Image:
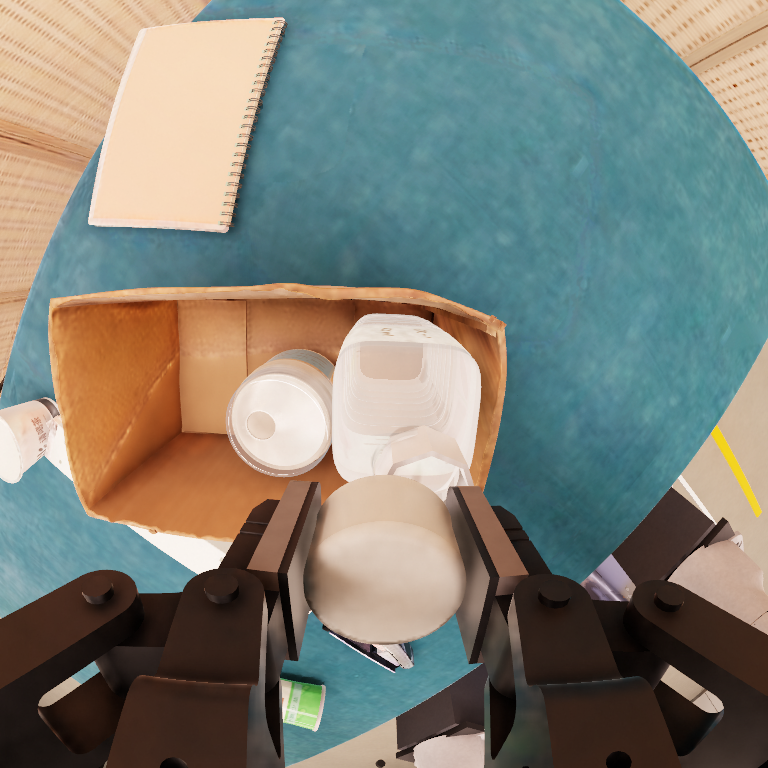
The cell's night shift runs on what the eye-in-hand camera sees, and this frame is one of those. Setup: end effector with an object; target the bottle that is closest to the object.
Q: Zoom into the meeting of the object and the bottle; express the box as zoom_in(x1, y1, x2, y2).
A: zoom_in(190, 310, 520, 640)
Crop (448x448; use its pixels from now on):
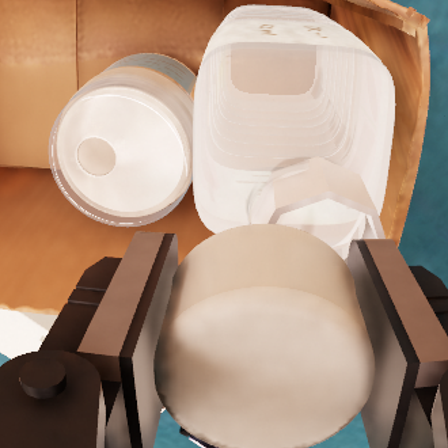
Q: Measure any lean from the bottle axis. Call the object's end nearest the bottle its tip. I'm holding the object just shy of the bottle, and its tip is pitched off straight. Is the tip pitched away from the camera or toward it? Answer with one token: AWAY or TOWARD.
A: AWAY
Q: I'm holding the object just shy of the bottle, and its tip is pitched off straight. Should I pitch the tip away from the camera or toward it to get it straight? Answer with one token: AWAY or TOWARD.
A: TOWARD
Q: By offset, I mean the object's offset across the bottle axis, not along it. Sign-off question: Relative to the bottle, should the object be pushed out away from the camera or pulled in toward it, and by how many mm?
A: In toward the camera, 1.9 mm
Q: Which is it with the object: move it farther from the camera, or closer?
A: Move it closer to the camera, 1.9 mm.
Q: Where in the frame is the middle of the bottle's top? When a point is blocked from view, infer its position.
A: (322, 255)
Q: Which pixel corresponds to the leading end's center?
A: (262, 307)
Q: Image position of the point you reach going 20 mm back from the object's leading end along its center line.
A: (264, 383)
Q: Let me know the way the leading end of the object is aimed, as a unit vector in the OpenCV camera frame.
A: [-0.01, -0.20, 0.98]
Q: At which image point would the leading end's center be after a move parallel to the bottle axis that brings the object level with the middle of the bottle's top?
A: (262, 270)
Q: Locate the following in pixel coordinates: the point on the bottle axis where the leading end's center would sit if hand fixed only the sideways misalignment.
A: (329, 290)
